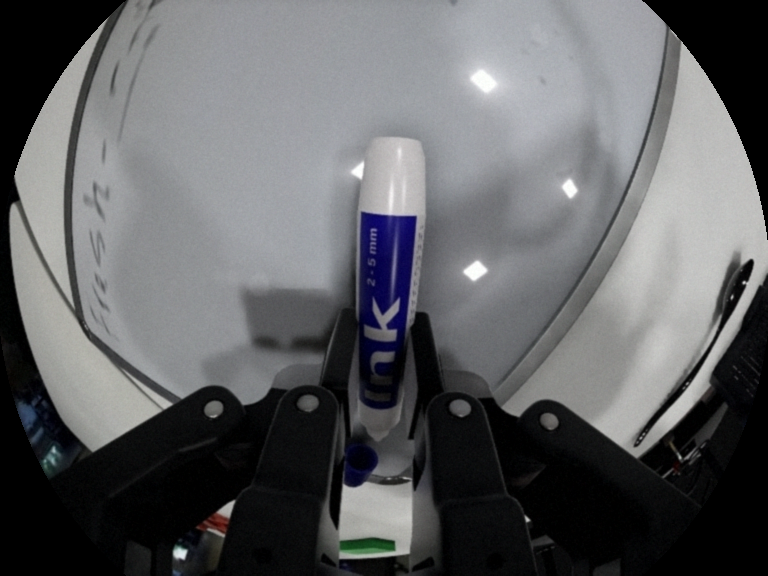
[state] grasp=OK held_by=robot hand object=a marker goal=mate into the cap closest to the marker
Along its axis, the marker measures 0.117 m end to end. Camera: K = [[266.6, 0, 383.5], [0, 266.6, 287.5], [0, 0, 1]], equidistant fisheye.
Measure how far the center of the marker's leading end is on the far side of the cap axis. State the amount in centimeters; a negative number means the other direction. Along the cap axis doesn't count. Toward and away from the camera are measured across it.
0.16

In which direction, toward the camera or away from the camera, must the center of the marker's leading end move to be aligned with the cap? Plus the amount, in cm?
toward, 0.16 cm

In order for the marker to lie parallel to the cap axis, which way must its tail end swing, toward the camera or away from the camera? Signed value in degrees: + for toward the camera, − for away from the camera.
-4

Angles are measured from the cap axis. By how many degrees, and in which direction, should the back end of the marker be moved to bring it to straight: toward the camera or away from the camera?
4°, away from the camera

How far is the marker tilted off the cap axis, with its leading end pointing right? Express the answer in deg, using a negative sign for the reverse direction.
11

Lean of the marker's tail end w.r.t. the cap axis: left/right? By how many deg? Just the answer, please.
left, 11°
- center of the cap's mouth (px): (360, 458)
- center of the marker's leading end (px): (377, 437)
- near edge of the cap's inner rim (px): (355, 469)
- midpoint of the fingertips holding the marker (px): (383, 335)
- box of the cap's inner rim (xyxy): [346, 446, 374, 470]
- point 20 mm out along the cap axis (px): (369, 439)
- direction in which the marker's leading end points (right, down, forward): [-0.05, 0.91, 0.42]
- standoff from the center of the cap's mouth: 2.14 cm
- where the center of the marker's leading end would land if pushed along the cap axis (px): (367, 458)
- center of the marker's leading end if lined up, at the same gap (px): (369, 437)
